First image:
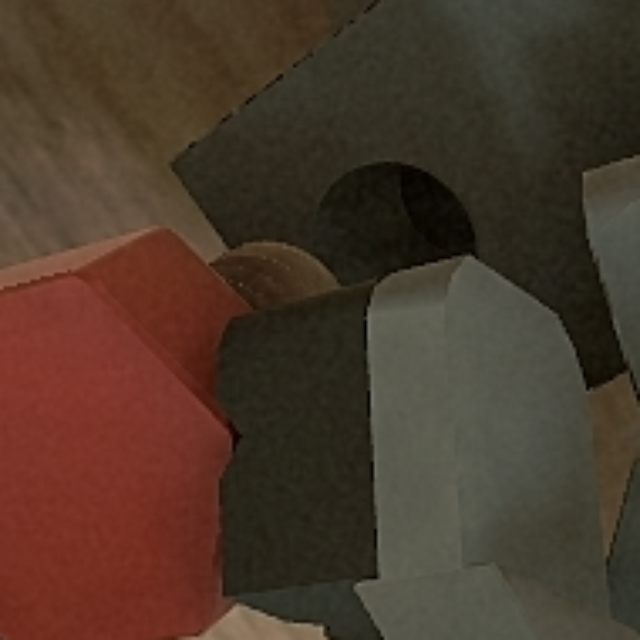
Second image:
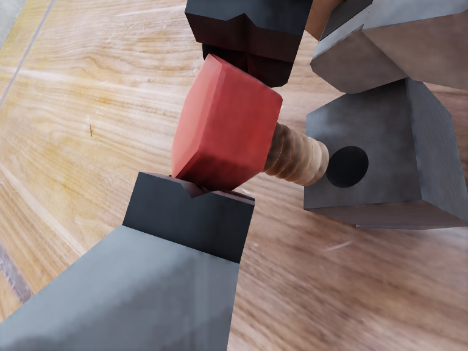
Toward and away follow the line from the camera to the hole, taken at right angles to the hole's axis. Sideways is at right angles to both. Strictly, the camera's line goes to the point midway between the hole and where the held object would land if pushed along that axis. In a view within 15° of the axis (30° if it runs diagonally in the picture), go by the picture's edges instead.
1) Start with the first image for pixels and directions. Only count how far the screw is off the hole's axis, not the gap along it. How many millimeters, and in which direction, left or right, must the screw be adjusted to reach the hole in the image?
3 mm, right
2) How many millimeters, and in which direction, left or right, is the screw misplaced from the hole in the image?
3 mm, left
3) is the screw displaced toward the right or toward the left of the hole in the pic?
toward the left
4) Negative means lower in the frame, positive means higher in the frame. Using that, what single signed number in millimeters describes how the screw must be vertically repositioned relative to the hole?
+2 mm
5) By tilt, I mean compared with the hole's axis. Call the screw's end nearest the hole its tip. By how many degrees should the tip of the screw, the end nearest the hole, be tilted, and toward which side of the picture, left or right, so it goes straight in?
2° to the left
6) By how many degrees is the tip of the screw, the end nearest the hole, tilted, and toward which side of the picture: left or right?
2° to the right
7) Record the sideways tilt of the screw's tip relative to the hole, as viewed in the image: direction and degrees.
Right, 2°
